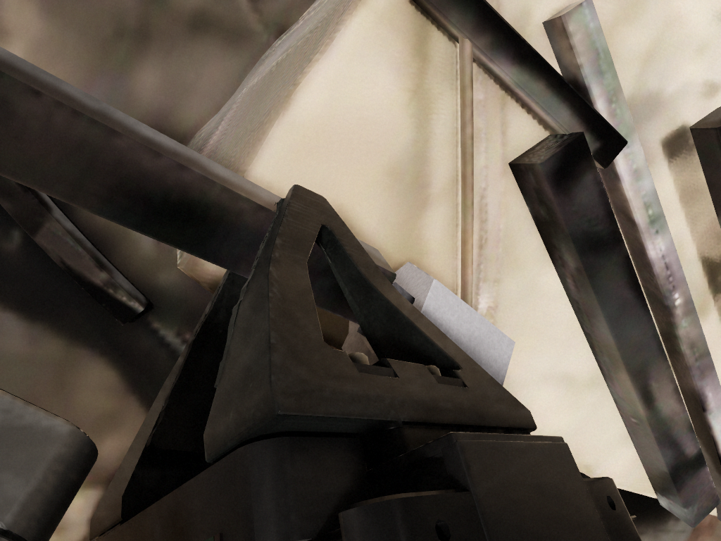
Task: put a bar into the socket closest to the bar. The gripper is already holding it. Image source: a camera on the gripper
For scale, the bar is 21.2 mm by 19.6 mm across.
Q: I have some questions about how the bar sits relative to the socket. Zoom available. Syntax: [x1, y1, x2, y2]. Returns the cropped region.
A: [150, 120, 480, 450]
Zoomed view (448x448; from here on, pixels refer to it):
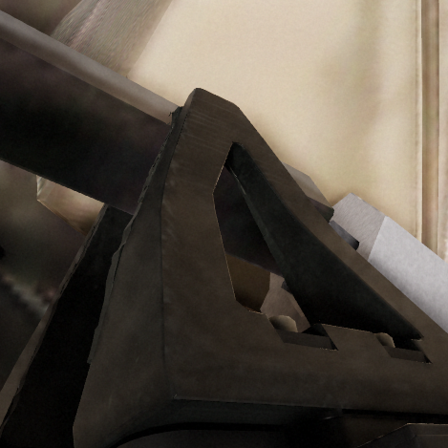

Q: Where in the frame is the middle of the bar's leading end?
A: (296, 225)

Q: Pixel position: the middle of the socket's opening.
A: (318, 266)

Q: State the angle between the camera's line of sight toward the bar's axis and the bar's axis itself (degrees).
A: 57

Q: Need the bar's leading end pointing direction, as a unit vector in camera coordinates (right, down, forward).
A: [0.77, 0.38, 0.52]

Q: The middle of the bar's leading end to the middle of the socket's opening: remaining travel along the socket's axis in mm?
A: 11.5 mm

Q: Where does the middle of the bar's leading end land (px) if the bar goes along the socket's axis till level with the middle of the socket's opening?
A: (330, 249)

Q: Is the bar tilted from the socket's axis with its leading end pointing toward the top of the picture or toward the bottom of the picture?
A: Up

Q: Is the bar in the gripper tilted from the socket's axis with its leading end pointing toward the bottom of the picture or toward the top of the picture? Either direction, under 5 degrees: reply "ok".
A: Up

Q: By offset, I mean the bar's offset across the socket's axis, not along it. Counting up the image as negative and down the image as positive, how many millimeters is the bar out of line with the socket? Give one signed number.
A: -5.2 mm

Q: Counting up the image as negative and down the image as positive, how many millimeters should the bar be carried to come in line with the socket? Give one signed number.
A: +5.2 mm

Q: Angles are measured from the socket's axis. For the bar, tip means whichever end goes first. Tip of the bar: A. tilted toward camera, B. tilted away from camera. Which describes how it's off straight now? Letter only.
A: B

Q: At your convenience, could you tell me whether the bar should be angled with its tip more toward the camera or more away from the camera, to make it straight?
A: Toward

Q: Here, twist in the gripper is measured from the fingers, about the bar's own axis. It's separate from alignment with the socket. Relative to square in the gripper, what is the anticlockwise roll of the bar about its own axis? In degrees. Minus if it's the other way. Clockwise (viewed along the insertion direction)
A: 23

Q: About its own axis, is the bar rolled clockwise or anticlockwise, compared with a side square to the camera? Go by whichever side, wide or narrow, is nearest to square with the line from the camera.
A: Clockwise

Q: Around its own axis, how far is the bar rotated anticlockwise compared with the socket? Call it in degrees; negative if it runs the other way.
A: -10

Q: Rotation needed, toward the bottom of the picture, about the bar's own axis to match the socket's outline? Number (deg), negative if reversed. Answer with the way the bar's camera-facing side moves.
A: -10
